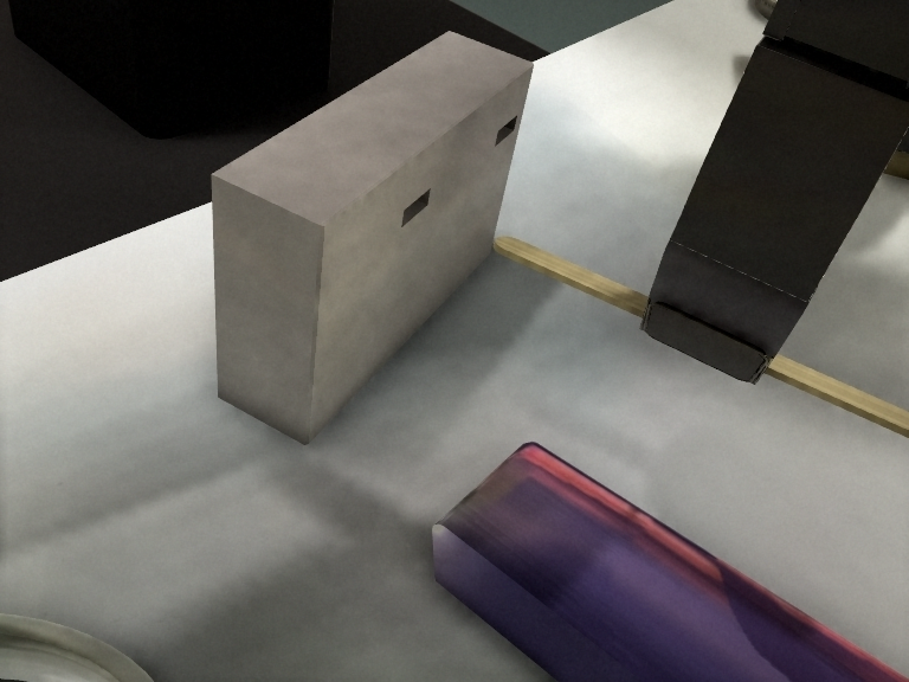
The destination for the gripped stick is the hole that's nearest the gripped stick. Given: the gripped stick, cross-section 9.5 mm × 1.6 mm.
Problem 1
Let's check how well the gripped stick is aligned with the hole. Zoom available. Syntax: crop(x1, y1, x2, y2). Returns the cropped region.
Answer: crop(330, 70, 620, 360)
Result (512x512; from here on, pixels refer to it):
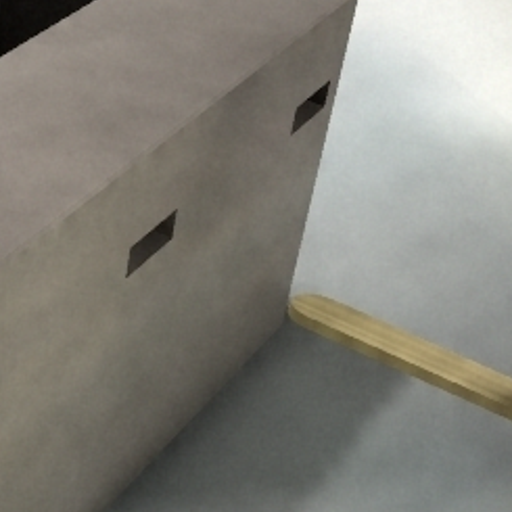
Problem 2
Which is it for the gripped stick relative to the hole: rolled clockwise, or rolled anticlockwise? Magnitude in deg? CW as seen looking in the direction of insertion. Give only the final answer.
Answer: clockwise, 14 deg
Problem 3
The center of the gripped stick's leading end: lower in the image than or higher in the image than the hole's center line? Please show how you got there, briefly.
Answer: Leading end at (293, 301), hole at (151, 243)
Gap along the axis ≈ 21.7 mm
Pushed straight in, it lands at (157, 240)
Its miss has a component of 4.5 px toward the top of the picture
Scale that way ≈ 7.21 px/mm
Offset = 4.5 / 7.21 = 0.6 mm
Final answer: higher
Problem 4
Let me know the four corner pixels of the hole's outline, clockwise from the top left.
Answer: (130, 248), (177, 208), (172, 238), (125, 278)
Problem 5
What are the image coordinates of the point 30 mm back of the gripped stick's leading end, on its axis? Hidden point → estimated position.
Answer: (493, 391)
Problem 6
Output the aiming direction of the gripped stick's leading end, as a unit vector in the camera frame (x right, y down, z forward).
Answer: [-0.86, -0.42, 0.28]
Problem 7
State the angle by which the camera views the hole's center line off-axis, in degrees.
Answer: 69 deg
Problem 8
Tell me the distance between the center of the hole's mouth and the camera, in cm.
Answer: 21.8 cm
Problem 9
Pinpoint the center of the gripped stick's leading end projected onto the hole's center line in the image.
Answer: (288, 304)
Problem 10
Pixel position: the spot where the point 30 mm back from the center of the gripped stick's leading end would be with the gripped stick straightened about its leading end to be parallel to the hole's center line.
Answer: (494, 391)
